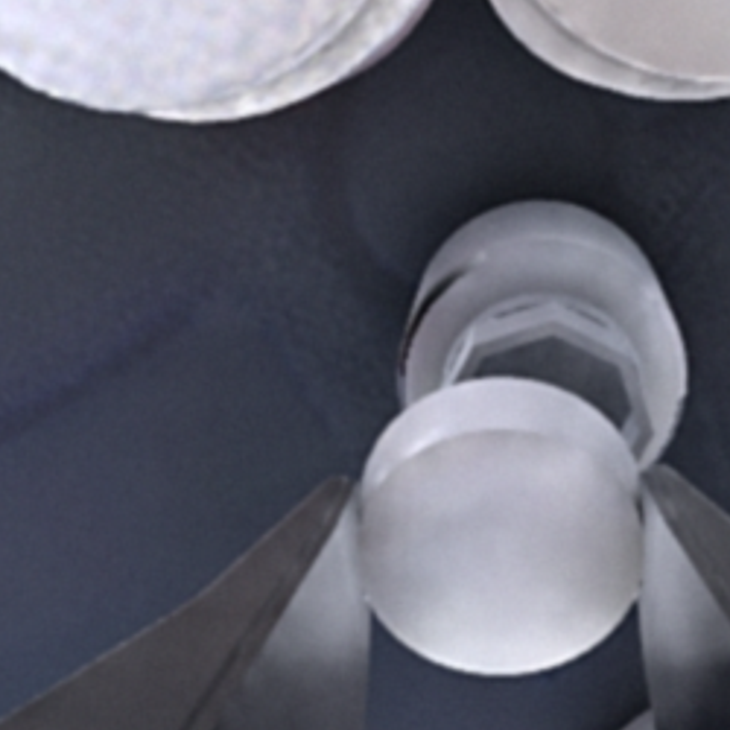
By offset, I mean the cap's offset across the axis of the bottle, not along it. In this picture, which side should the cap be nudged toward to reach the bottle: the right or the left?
It should be nudged toward the right.
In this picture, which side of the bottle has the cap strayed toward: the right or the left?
It has strayed toward the left.
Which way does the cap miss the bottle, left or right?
left
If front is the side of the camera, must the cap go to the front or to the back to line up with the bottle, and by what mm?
To the front, 4.7 mm.
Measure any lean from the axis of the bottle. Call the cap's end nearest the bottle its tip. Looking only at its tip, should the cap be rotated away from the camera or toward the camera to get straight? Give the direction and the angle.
Away from the camera, 8°
